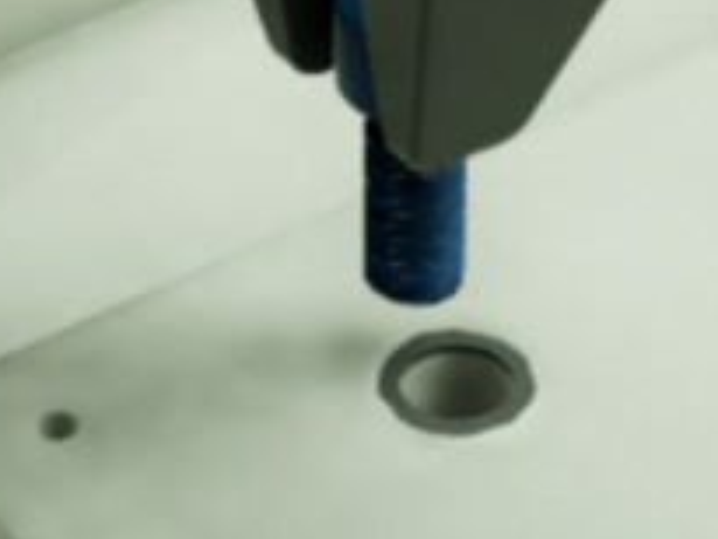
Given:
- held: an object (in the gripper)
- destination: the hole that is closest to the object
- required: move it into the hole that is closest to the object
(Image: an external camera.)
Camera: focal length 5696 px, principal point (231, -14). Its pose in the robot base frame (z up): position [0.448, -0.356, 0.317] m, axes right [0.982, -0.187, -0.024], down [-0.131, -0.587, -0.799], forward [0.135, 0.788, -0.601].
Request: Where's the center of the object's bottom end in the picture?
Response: (414, 277)
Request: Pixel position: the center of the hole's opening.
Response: (456, 381)
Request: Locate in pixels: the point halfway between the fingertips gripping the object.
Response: (415, 103)
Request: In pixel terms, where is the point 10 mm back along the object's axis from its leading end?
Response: (415, 180)
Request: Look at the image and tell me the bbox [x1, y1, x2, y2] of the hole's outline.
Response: [400, 345, 513, 419]
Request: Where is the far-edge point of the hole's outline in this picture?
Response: (456, 344)
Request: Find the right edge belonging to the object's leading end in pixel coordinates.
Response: (465, 278)
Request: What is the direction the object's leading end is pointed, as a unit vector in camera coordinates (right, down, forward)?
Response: [0.01, 0.80, 0.59]
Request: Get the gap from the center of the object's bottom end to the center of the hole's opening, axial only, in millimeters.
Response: 6.5
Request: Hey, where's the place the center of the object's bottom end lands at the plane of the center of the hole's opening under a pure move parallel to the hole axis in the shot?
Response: (414, 339)
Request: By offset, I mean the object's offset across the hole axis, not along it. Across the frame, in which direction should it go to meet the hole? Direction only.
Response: right
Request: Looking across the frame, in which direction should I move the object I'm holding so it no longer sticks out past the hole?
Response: To the right.
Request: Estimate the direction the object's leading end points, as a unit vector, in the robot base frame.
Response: [-0.01, -0.01, -1.00]
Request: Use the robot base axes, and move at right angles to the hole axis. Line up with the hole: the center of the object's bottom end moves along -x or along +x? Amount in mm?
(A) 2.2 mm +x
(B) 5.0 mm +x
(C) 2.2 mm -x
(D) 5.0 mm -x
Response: A
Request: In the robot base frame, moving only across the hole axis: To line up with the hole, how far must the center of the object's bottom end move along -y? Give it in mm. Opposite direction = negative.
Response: 5.9
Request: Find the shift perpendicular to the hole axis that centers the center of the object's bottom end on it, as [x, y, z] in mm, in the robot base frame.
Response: [2.2, -5.9, 0.0]
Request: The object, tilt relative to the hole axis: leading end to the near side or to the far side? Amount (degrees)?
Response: 1 degree to the near side
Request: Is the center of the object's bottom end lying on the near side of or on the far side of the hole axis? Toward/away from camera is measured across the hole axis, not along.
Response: far side
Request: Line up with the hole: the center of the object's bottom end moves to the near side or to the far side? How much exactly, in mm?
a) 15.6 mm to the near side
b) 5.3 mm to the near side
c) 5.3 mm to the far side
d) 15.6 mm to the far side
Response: b
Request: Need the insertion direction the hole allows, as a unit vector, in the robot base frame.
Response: [0.00, 0.00, -1.00]
